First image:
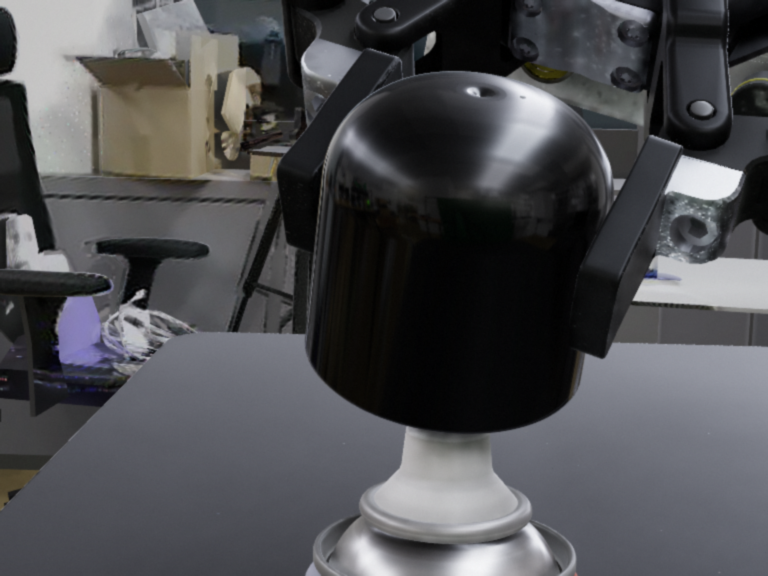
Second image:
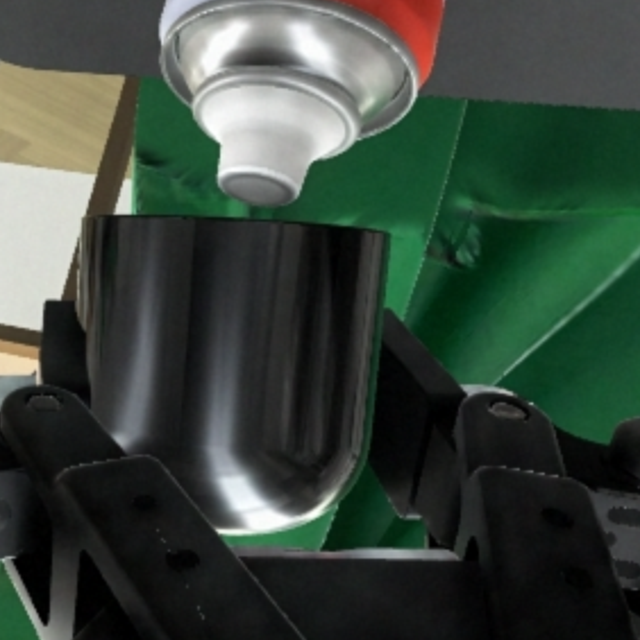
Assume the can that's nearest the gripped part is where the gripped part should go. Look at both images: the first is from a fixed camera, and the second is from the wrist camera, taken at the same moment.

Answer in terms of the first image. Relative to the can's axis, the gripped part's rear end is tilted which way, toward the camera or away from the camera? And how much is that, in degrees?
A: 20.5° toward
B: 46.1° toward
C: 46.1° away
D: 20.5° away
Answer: A
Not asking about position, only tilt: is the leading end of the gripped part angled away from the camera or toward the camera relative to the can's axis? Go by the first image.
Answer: away
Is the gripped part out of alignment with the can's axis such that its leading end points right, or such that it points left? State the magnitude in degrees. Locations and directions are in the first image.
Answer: 5.7° left
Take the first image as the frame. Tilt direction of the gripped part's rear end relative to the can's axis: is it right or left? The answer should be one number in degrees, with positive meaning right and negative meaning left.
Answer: +5.7
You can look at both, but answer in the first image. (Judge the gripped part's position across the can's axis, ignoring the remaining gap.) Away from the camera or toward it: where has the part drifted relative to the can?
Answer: Away from it
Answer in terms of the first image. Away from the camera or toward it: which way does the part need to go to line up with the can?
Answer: toward
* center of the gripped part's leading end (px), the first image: (443, 351)
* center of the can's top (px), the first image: (447, 424)
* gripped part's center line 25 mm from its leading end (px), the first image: (460, 236)
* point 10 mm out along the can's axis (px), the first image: (449, 372)
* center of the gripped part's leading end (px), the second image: (230, 226)
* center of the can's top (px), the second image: (256, 190)
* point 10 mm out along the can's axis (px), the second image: (245, 238)
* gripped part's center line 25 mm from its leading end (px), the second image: (220, 365)
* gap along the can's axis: 12.0 mm
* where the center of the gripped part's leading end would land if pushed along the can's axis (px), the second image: (245, 166)
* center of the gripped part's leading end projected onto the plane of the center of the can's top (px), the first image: (441, 411)
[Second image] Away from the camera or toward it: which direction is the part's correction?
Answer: Away from the camera.
